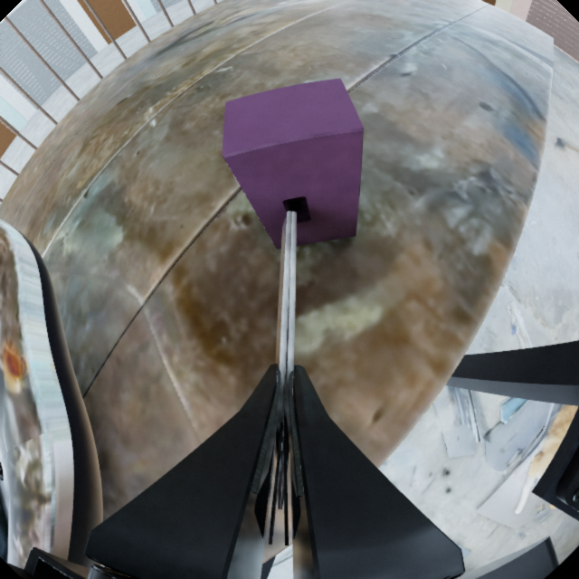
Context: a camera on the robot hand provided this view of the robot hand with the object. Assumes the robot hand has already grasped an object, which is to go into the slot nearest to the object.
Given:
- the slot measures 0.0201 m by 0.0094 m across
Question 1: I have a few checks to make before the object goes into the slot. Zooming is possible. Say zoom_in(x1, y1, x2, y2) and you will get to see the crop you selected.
zoom_in(210, 180, 410, 380)
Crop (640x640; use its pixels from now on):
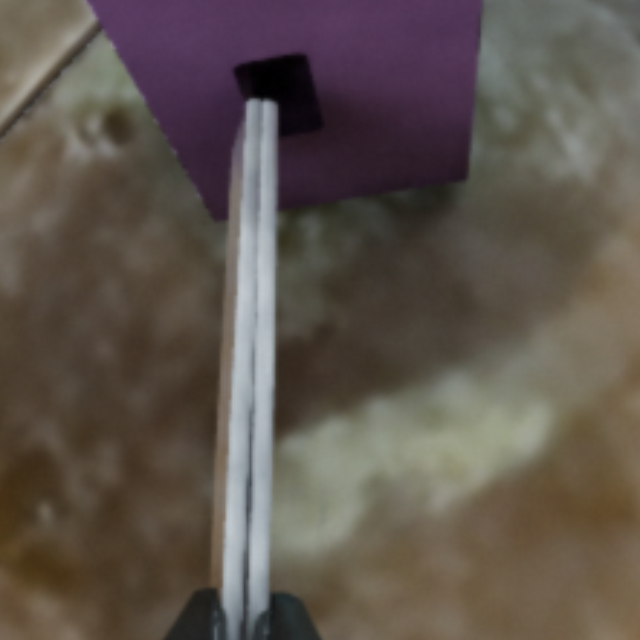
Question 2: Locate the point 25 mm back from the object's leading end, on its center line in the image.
(247, 307)
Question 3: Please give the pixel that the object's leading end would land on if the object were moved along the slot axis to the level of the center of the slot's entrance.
(251, 102)
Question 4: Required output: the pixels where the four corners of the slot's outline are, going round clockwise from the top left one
(230, 65), (306, 51), (324, 129), (259, 141)
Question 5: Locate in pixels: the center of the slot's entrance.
(281, 99)
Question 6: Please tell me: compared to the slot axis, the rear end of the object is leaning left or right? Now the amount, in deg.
8.0° left
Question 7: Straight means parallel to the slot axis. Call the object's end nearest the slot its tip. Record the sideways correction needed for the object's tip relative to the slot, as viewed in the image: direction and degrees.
Left, 8.0°
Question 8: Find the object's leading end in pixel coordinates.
(254, 126)
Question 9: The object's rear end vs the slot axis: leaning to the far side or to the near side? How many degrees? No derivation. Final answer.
0.0°
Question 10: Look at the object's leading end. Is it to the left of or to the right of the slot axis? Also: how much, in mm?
4.0 mm left
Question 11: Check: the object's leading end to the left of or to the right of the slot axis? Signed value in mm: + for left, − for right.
4.0
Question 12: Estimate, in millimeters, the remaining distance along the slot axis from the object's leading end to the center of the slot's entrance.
3.7 mm
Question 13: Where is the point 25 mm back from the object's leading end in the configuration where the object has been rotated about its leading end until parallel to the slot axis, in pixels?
(276, 306)
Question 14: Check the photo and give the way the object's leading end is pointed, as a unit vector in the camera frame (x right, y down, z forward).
[0.03, -0.96, 0.26]
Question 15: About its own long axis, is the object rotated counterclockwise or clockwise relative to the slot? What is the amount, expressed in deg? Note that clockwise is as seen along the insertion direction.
19.2° clockwise
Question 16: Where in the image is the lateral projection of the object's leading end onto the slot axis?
(284, 122)
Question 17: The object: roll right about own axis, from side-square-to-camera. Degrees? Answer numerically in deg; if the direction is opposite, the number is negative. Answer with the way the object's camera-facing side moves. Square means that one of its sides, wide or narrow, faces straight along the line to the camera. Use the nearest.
7.7
